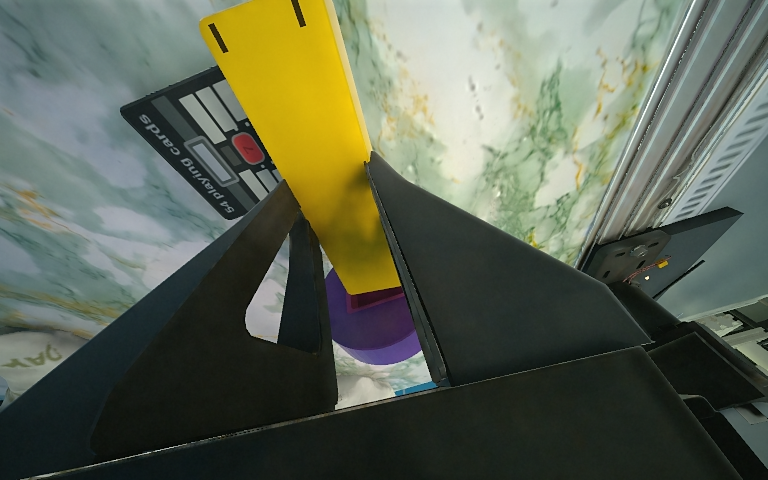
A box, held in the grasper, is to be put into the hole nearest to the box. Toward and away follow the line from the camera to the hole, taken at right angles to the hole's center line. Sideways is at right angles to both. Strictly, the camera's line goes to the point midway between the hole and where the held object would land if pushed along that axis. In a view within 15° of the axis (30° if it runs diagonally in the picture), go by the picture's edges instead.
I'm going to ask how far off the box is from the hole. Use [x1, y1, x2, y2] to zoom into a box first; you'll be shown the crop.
[250, 0, 590, 340]
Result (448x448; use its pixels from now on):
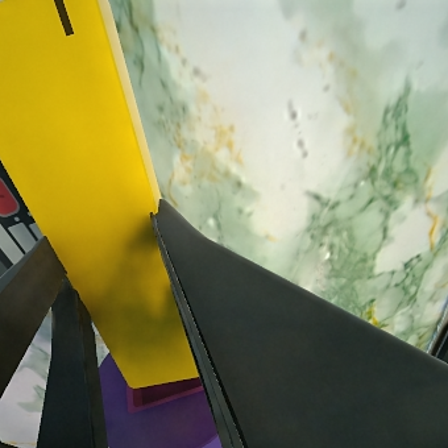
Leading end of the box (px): [166, 362]
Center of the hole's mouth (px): [165, 373]
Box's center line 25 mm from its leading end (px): [148, 317]
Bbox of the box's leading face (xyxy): [130, 336, 203, 390]
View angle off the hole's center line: 40°
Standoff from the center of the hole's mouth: 1.34 cm
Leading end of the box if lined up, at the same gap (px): [154, 355]
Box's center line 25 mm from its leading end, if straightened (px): [143, 320]
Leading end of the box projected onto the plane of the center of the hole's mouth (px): [175, 380]
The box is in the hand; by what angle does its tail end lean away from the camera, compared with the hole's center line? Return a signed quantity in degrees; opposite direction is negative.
1
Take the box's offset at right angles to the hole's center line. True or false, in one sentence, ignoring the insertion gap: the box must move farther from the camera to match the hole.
True, it must move farther from the camera.
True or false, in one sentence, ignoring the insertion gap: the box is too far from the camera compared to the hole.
False, it is not too far from the camera.
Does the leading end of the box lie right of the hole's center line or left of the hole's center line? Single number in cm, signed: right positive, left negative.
0.27
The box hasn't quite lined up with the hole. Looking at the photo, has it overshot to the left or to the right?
It has overshot to the right.
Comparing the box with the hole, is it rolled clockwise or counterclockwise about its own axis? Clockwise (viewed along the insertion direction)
Clockwise
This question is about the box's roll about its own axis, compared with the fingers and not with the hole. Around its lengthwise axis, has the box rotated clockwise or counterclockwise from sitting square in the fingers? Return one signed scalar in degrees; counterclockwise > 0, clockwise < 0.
-5
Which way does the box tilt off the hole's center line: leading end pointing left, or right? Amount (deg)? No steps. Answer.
5° left
